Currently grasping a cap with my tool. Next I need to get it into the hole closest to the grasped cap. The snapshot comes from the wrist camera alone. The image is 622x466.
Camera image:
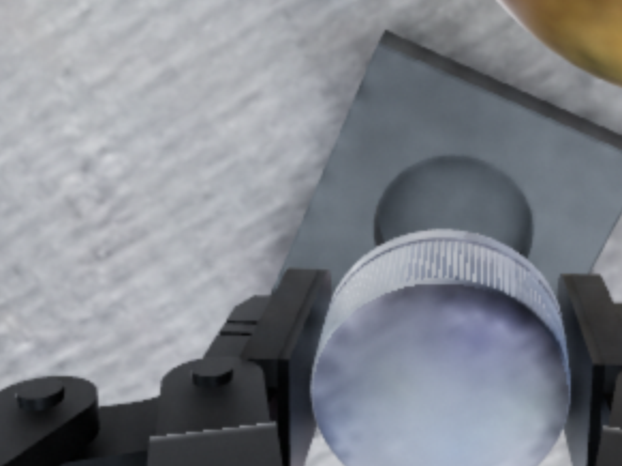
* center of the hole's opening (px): [453, 231]
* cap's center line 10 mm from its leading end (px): [442, 370]
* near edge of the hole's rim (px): [460, 155]
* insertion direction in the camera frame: [0.00, -0.29, 0.96]
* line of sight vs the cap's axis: 30 deg
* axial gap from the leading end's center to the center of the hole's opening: 79 mm
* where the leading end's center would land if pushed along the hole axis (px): [459, 179]
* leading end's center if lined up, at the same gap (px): [436, 411]
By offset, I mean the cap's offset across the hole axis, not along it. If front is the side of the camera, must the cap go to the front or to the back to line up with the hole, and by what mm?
To the back, 14 mm.
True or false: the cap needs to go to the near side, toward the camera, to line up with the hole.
False
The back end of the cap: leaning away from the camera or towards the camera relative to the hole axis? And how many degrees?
1 deg away
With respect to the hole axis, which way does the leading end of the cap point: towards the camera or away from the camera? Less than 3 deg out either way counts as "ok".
ok
